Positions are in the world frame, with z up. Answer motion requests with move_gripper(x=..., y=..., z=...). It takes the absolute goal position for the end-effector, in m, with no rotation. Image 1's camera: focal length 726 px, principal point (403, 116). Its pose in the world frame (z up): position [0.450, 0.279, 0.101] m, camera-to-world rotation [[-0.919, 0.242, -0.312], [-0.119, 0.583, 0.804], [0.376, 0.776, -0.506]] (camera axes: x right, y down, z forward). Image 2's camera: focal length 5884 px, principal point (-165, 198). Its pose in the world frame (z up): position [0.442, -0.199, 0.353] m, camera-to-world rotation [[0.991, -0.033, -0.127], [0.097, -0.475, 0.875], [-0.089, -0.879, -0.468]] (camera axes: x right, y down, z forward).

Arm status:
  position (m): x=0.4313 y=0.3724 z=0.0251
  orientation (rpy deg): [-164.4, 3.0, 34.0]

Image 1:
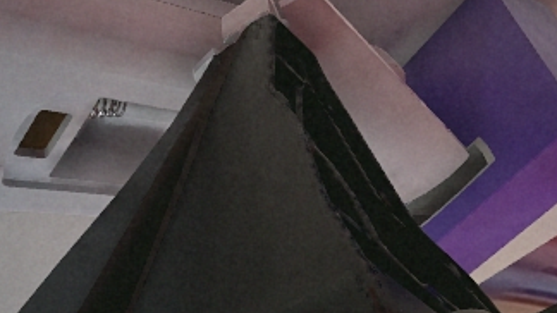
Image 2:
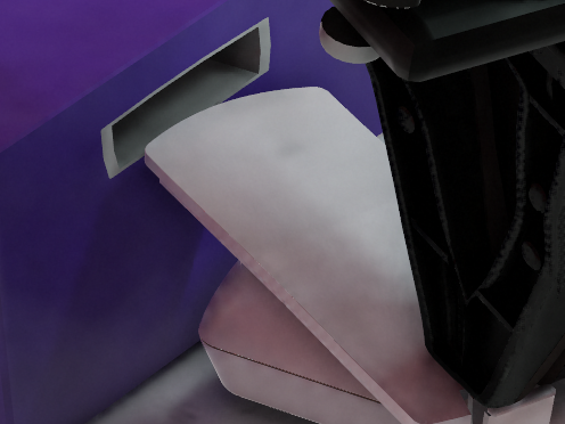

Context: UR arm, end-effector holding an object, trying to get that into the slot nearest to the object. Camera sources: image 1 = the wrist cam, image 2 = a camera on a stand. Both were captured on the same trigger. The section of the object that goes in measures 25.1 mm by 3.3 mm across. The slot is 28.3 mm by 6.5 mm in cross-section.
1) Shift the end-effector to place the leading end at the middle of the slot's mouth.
move_gripper(x=0.4274, y=0.3757, z=0.0255)
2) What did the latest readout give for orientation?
[-164.4, 3.0, 34.0]
